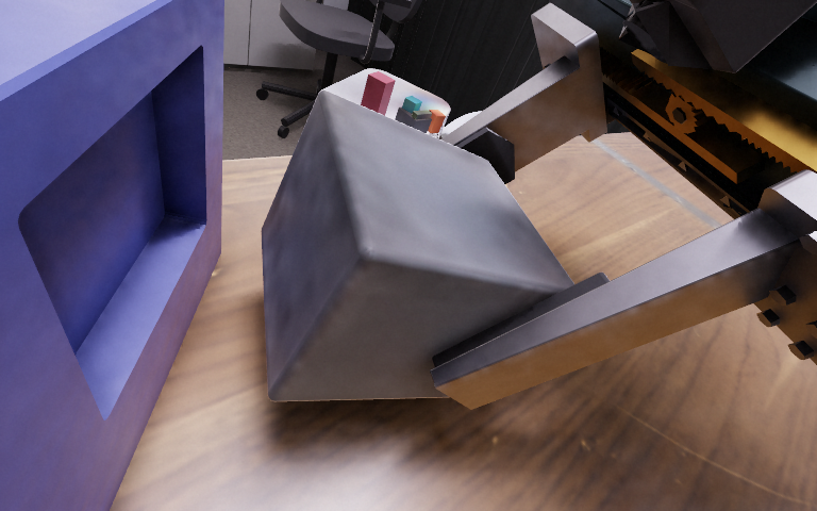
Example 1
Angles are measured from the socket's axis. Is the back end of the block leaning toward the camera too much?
No
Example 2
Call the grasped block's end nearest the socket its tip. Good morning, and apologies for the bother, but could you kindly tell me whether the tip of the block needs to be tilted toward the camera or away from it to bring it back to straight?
Away
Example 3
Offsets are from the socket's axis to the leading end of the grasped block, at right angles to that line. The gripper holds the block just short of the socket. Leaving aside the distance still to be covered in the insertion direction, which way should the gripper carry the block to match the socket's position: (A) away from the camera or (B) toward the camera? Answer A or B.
B
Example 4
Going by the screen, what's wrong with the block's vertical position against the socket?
It's high
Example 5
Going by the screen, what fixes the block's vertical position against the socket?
Bring it lower
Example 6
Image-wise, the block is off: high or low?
High
